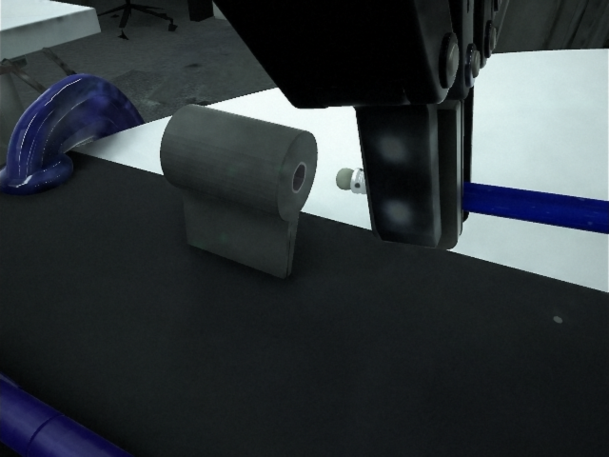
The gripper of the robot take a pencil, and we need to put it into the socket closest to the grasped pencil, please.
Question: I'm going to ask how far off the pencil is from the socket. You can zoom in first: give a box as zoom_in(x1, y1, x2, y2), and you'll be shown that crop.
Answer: zoom_in(280, 140, 380, 240)
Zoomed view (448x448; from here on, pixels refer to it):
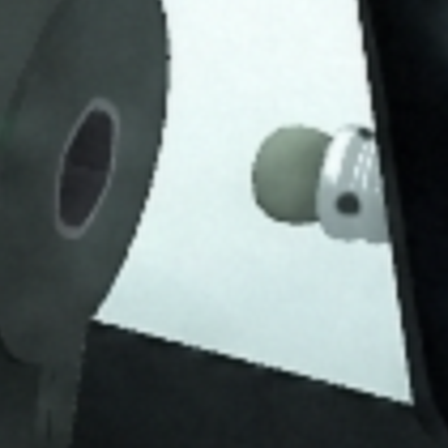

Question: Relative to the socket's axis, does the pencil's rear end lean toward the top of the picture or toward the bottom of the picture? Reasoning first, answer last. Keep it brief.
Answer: Leading end at (255, 169)
10 mm back along its center line: (408, 191)
If it were straight, that would be at (408, 210)
The difference has a component of 17.7 px toward the top of the picture
At about 16.71 px/mm, that's 17.7 / 16.71 = 1.1 mm
Its rear end leans asin(1.1 / 10) = 6° that way, so its leading end points toward the bottom of the picture
So: up

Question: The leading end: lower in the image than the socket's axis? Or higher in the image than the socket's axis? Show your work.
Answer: Leading end at (255, 169), socket at (86, 169)
Gap along the axis ≈ 11.6 mm
Pushed straight in, it lands at (88, 124)
Its miss has a component of 43.9 px toward the top of the picture
Scale that way ≈ 15.54 px/mm
Offset = 43.9 / 15.54 = 2.8 mm
So: higher

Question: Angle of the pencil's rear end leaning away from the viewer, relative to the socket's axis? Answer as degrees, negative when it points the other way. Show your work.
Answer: If it were straight, the pencil would be seen about 74° from end-on
It's seen about 68° from end-on
Its rear end leans 74 - 68 = 6° toward the viewer, so its leading end points away from the viewer
So: -6
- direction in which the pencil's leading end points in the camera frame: [-0.89, -0.19, 0.42]
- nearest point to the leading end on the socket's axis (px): (250, 214)
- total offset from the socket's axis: 3.3 mm
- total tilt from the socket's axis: 8 deg
